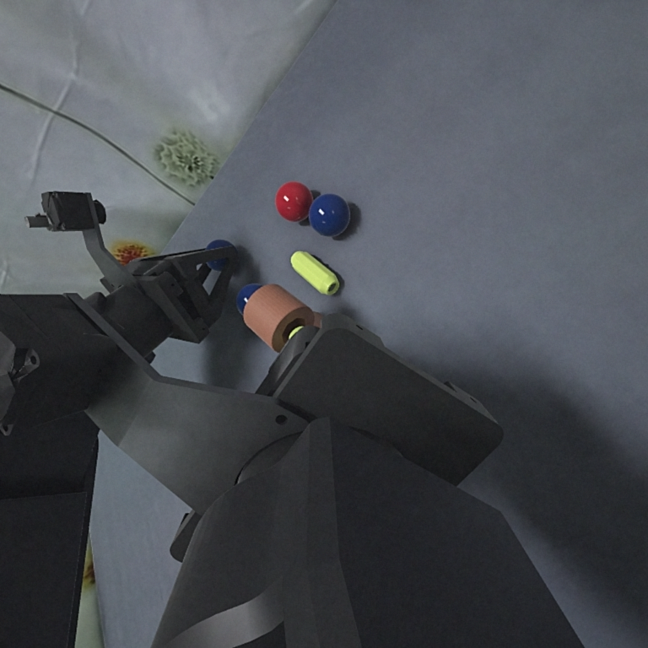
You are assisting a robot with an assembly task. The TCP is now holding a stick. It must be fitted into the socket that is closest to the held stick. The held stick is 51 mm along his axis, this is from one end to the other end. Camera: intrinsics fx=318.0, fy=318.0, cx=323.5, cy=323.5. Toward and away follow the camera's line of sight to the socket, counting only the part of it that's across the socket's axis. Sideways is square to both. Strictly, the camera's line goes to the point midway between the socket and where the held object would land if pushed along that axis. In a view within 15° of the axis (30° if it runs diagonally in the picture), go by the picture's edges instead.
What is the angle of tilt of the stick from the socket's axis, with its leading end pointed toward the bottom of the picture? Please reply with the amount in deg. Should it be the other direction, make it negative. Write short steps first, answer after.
Leading end at [297, 334]
10 mm back along its center line: [306, 343]
If it were straight, that would be at [307, 342]
The difference has a component of 1.8 px toward the bottom of the picture
At about 1.56 px/mm, that's 1.8 / 1.56 = 1.2 mm
Its tail end leans asin(1.2 / 10) = 7° that way, so its leading end points toward the top of the picture
Answer: -7
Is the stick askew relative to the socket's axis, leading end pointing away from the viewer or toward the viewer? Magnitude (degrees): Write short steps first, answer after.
Leading end at [297, 334]
10 mm back along its center line: [306, 343]
If it were straight, that would be at [307, 342]
The difference has a component of 0.2 px toward the viewer
At about 0.81 px/mm, that's 0.2 / 0.81 = 0.2 mm
Its tail end leans asin(0.2 / 10) = 1° that way, so its leading end points away from the viewer
Answer: Away, 1°
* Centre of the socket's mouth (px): [294, 330]
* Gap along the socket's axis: 5.1 mm
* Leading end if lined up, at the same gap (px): [299, 334]
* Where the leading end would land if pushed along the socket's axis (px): [292, 330]
